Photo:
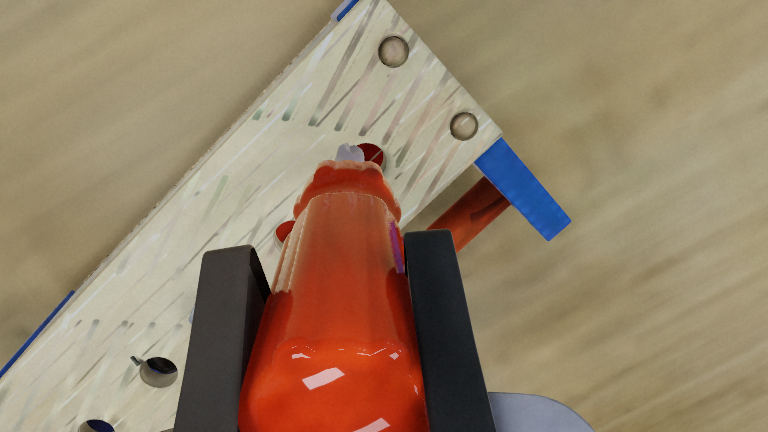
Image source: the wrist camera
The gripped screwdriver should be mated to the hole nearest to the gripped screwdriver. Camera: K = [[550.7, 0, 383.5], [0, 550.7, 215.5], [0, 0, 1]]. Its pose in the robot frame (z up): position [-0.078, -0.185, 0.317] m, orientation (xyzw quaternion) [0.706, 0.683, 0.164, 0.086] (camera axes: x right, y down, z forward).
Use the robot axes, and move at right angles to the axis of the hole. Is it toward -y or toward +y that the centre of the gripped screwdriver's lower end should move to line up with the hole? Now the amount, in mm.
+y, 6.7 mm
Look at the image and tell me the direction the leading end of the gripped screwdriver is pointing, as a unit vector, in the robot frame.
[-0.01, 0.06, -1.00]
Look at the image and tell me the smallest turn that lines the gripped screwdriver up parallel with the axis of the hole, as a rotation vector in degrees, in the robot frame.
[-3, -1, 0]
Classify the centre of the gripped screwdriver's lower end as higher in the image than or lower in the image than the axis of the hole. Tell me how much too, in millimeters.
Higher, 8.0 mm
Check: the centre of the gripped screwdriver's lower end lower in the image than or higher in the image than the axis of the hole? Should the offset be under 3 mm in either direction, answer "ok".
Higher
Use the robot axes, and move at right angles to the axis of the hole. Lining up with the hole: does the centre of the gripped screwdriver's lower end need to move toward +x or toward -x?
+x
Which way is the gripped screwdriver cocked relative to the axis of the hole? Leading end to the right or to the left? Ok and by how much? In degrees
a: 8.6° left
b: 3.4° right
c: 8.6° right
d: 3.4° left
b
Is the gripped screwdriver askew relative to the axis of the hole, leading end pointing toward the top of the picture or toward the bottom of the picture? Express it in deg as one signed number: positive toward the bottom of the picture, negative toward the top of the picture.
-0.7
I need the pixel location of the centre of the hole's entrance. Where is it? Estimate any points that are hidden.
(366,162)
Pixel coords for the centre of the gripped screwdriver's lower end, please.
(348,149)
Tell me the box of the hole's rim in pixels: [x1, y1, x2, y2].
[346, 143, 385, 181]
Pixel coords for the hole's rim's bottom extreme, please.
(366,181)
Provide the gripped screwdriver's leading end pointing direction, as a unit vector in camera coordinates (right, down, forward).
[-0.06, -0.36, 0.93]
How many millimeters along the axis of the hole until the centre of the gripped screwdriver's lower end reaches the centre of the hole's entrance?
12.1 mm
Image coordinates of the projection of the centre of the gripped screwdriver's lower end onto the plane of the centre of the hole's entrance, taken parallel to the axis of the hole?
(347,141)
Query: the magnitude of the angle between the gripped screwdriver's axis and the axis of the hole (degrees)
3.4°
